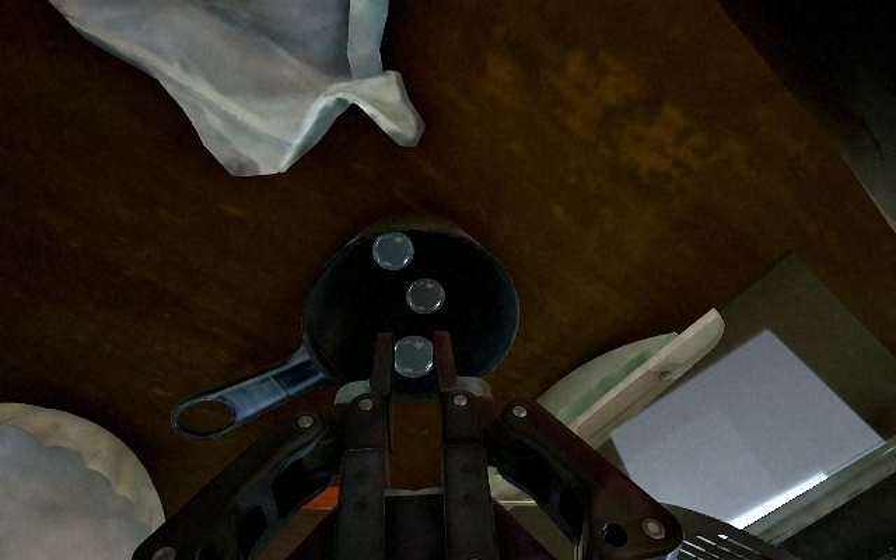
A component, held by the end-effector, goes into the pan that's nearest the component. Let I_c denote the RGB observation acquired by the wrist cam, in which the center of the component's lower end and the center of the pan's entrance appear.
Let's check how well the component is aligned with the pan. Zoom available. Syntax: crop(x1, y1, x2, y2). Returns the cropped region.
crop(310, 120, 710, 520)
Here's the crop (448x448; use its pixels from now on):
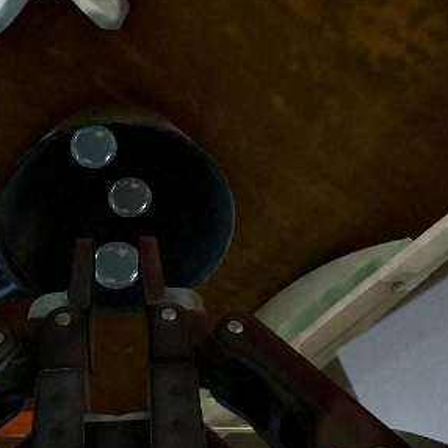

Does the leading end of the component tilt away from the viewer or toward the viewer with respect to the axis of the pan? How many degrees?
Away, 2°

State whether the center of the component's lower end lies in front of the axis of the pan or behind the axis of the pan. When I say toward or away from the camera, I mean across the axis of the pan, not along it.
Behind

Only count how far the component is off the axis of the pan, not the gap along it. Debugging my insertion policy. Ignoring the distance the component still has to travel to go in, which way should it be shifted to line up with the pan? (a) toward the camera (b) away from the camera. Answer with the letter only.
a
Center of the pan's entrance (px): [114, 228]
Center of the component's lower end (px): [116, 259]
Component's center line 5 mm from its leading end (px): [116, 268]
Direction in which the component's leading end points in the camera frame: [-0.07, -0.46, 0.88]
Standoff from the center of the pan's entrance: 6.0 mm
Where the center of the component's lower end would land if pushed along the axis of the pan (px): [116, 250]
